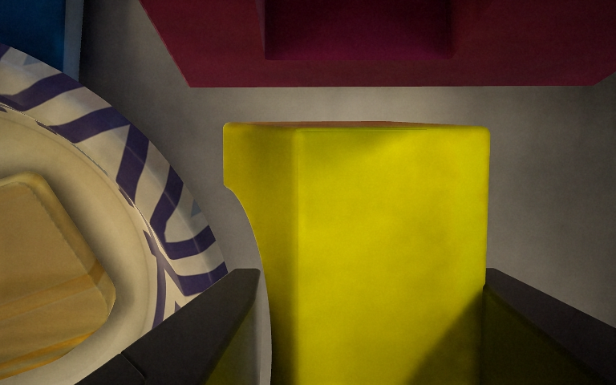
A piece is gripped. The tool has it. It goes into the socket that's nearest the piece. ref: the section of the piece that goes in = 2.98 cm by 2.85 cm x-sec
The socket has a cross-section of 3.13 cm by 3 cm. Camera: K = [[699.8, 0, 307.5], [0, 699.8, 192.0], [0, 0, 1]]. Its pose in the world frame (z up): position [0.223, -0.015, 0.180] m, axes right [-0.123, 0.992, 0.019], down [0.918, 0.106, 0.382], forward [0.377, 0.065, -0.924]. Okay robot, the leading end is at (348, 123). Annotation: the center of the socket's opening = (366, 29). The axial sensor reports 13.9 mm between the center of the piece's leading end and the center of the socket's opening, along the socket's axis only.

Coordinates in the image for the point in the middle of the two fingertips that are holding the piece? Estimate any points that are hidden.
(350, 301)
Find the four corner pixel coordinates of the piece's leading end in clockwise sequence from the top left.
(219, 121), (385, 120), (495, 126), (294, 128)
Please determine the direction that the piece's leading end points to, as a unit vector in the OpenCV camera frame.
[0.01, -0.99, -0.13]
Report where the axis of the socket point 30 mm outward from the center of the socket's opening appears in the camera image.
(370, 234)
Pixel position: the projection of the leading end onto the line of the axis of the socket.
(368, 122)
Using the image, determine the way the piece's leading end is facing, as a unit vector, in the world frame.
[-0.96, -0.11, -0.26]
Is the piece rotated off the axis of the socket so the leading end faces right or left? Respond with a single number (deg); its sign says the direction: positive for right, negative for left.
2
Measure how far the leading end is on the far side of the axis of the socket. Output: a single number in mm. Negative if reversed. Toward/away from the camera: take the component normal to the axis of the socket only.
0.2
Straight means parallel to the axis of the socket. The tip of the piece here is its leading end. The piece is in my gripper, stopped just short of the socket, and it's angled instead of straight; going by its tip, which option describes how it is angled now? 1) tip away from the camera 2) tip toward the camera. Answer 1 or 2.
2
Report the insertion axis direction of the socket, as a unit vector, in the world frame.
[-0.87, -0.11, -0.48]
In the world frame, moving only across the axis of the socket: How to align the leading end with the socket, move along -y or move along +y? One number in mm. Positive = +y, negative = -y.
2.7
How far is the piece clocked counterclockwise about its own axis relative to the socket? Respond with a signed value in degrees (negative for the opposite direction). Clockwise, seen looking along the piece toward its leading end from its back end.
-24
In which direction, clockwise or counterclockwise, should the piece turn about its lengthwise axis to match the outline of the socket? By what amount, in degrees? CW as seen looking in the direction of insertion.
24 deg counterclockwise
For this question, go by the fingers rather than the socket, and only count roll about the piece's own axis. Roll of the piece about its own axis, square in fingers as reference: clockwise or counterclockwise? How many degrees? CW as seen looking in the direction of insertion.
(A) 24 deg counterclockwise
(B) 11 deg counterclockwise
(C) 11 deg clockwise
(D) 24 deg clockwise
D
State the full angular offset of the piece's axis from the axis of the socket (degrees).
14
